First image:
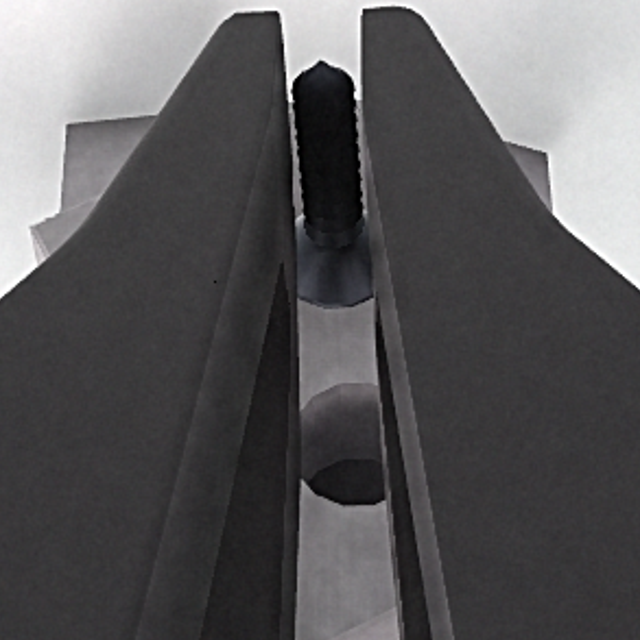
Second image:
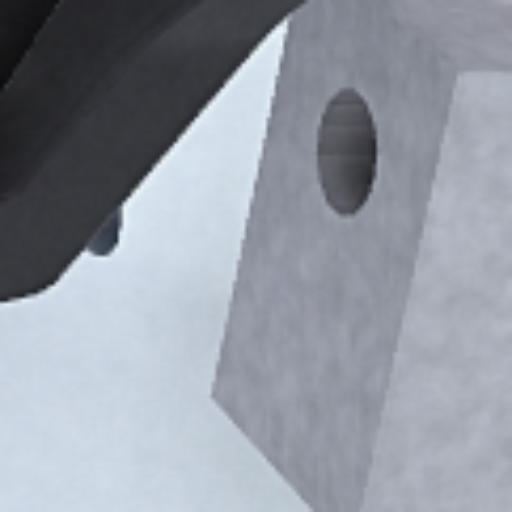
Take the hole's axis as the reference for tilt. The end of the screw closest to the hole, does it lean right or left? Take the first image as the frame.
It leans right.
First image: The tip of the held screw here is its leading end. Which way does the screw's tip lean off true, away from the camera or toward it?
Toward
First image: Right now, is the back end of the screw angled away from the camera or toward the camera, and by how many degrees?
Away from the camera, 6 degrees
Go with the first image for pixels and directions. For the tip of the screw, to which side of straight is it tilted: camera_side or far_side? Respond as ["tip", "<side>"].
["tip", "camera_side"]
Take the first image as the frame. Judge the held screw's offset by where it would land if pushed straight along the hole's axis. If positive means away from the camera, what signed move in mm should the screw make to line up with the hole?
-4.2 mm
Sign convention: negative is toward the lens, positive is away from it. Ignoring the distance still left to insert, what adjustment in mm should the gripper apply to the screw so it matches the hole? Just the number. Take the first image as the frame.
-4.2
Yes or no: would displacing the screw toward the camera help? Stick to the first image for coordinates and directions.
Yes
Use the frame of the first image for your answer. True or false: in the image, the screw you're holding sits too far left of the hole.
True
